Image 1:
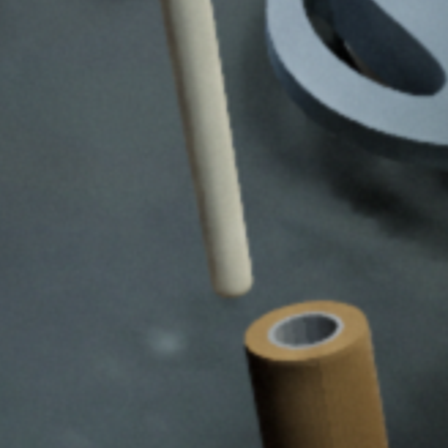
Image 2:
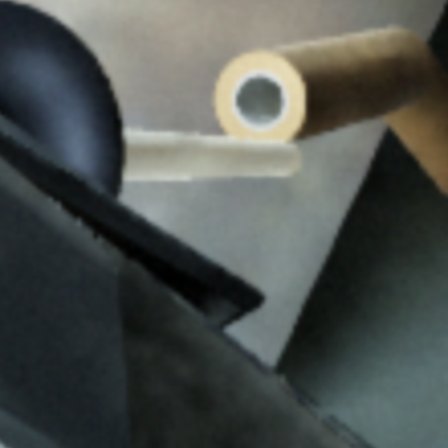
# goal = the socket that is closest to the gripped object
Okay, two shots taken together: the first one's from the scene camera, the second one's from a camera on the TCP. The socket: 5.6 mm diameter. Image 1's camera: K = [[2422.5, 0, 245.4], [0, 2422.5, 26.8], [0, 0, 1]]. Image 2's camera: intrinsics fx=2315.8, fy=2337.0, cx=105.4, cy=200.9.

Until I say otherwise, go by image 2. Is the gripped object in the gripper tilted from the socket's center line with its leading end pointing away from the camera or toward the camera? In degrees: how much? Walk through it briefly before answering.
Leading end at x=288, y=158
50 mm back along its center line: x=119, y=154
If it were straight, that would be at x=111, y=215
The difference has a component of 21.8 px toward the camera
At about 10.27 px/mm, that's 21.8 / 10.27 = 2.1 mm
Its rear end leans asin(2.1 / 50) = 2° that way, so its leading end points away from the camera
So: Away, 2 deg

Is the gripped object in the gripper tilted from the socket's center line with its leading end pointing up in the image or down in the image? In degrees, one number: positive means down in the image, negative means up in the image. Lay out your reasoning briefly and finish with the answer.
Leading end at x=288, y=158
50 mm back along its center line: x=119, y=154
If it were straight, that would be at x=111, y=215
The difference has a component of 55.9 px up in the image
At about 11.3 px/mm, that's 55.9 / 11.3 = 4.9 mm
Its rear end leans asin(4.9 / 50) = 6° that way, so its leading end points down in the image
So: 6

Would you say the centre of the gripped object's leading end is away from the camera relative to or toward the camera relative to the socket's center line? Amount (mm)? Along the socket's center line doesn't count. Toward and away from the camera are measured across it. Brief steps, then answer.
Image 2: leading end at x=288, y=158, socket at x=259, y=100
Image 1: leading end at x=233, y=291, socket at x=305, y=330
Let g be the gap along the axis, d the offset away from image 2's camera, and s the offset downward in image 2
s ≈ 6.9 mm
In image 2 it looks -1.7 mm out along the axis: 0.34 g + 0.94 d - 0.04 s = -1.7
In image 1 it looks 4.4 mm out along the axis: 0.89 g + 0.24 d + 0.39 s = 4.4
Solving: g = 2.6 mm, d = -2.4 mm
So: Toward, 2.4 mm
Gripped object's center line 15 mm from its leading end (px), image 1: x=208, y=141
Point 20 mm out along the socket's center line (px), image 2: x=195, y=116
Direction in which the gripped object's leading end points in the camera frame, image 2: [0.38, -0.01, 0.93]
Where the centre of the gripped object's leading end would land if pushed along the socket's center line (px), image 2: x=296, y=156
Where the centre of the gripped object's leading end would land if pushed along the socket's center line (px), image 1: x=238, y=317
